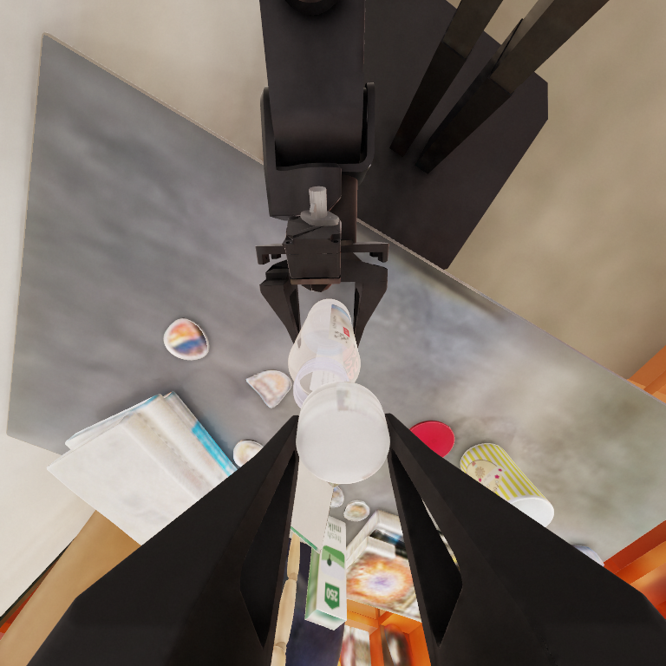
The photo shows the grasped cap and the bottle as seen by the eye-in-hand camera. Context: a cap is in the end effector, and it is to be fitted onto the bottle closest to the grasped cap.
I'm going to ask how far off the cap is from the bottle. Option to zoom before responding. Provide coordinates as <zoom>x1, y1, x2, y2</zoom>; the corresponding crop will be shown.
<zoom>220, 310, 400, 490</zoom>
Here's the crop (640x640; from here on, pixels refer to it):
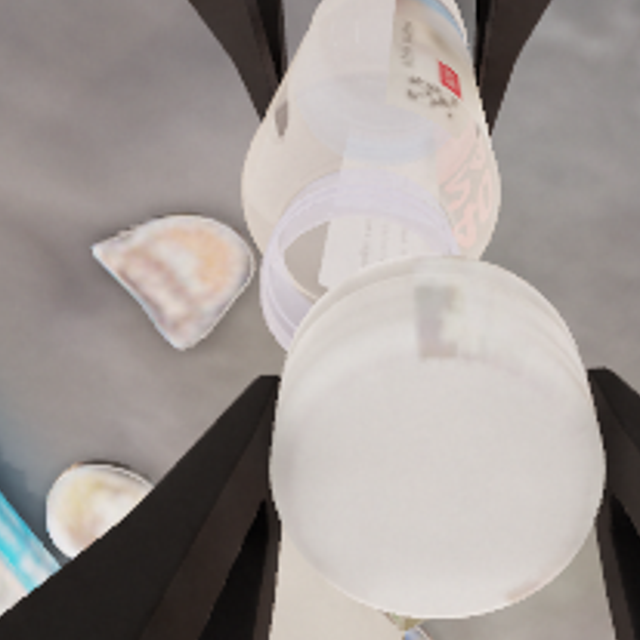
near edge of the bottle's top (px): (361, 210)
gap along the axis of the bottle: 26.8 mm
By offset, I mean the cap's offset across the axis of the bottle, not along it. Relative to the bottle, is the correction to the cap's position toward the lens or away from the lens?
Away from the lens
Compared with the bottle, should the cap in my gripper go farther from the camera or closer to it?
It should go farther from the camera.
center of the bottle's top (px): (359, 300)
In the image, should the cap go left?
Yes
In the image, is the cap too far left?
No
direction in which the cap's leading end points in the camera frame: [0.01, -0.22, 0.98]
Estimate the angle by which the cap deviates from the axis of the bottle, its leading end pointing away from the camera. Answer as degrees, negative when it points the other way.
5.3
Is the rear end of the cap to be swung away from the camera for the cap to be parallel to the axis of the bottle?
yes
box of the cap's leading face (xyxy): [284, 249, 580, 511]
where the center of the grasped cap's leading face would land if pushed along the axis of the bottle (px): (428, 282)
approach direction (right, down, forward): [0.01, -0.31, 0.95]
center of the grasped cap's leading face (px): (432, 386)
